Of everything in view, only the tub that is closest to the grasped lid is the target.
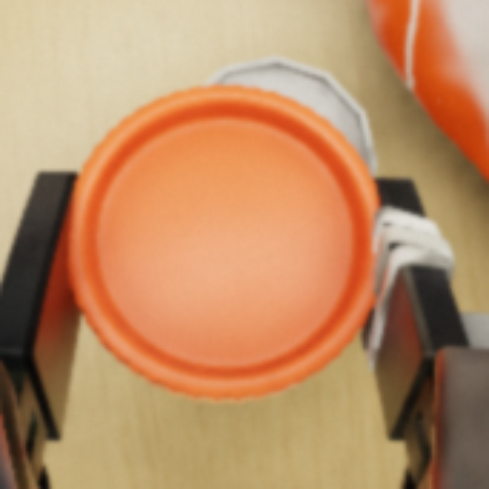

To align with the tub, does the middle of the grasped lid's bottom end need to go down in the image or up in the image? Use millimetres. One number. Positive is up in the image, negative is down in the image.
+18
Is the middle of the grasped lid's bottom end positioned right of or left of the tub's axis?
left
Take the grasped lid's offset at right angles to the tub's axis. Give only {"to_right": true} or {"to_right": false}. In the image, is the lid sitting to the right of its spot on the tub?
{"to_right": false}
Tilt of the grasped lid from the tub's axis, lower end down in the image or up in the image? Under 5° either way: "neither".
down
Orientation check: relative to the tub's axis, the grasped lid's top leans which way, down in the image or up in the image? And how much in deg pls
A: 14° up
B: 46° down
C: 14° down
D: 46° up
A
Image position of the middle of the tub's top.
(272, 159)
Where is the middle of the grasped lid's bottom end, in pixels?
(225, 246)
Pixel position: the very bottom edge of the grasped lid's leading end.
(226, 403)
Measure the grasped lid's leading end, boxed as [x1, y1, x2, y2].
[71, 104, 377, 403]
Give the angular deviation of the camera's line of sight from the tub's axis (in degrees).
8°
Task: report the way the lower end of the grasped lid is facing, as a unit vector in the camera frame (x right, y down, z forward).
[-0.05, 0.25, 0.97]
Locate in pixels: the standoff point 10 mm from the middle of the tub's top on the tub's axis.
(275, 153)
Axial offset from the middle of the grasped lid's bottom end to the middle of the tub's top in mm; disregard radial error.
Can't tell exactly when looking along the axis: probably 23 to 39 mm. A look from the side would help.
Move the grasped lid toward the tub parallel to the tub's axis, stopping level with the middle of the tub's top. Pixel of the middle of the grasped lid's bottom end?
(226, 245)
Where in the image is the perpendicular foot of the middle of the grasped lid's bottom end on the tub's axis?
(283, 137)
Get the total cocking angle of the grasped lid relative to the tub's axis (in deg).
14°
